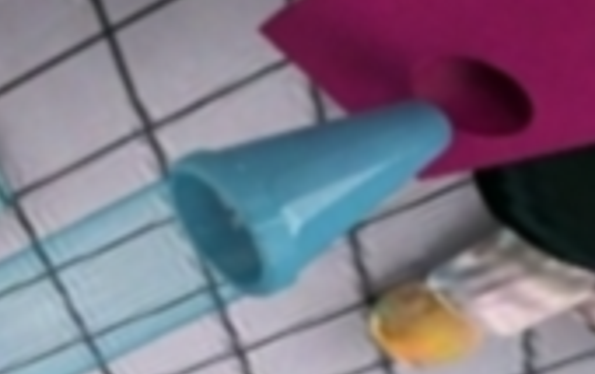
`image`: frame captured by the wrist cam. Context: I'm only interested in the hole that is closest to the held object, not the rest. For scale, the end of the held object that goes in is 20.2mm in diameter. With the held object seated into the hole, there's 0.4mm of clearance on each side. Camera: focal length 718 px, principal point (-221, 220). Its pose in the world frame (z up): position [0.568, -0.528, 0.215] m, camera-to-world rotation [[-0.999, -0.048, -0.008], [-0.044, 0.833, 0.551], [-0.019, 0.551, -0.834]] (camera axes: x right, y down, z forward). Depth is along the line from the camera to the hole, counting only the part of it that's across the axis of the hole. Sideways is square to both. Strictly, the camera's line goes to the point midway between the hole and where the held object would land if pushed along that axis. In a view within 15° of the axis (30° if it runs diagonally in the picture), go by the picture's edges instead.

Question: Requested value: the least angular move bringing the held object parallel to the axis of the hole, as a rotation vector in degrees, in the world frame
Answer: [4, -10, 9]

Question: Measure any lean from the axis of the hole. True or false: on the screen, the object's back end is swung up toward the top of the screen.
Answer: True

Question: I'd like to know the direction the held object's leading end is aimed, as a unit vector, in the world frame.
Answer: [-0.85, -0.49, -0.19]

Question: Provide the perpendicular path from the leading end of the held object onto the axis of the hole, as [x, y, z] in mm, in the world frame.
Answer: [0.6, -2.5, 2.9]

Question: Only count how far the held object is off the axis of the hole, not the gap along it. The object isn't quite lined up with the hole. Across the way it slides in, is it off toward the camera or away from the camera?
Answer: away

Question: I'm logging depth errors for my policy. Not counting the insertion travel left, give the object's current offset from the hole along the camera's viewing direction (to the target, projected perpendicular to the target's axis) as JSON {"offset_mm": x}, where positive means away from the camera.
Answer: {"offset_mm": 3.7}
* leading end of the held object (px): (428, 122)
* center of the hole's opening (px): (468, 96)
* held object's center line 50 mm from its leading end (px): (197, 238)
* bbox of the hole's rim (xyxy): [410, 54, 533, 137]
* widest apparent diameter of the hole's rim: 129 px
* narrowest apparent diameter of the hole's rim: 73 px
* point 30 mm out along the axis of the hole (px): (351, 196)
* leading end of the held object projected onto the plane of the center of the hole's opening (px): (452, 102)
